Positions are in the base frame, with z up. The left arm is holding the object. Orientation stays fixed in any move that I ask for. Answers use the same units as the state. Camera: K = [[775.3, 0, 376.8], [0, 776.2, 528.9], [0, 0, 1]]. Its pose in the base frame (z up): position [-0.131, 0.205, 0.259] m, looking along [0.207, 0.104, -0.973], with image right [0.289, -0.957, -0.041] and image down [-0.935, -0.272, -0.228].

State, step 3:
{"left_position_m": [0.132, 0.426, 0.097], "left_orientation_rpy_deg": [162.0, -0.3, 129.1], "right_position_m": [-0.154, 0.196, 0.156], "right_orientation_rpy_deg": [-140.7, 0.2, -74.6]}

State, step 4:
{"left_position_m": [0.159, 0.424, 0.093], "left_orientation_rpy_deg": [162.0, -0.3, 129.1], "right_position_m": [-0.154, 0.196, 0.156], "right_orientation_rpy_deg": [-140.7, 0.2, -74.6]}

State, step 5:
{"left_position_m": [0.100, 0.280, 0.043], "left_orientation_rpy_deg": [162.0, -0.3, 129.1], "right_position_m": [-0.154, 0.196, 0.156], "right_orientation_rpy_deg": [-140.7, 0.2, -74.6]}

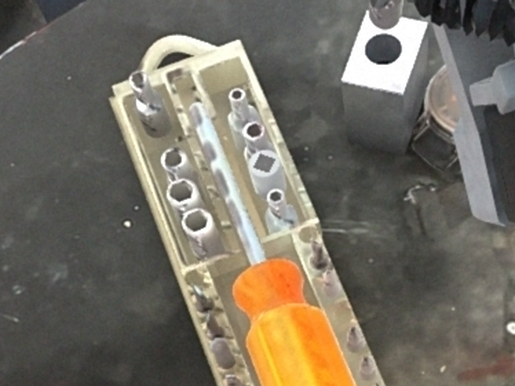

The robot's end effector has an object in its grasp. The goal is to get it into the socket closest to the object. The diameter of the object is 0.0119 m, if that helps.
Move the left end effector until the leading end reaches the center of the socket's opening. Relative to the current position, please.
[0.002, 0.002, -0.018]
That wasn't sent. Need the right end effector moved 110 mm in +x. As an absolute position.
[-0.044, 0.196, 0.156]
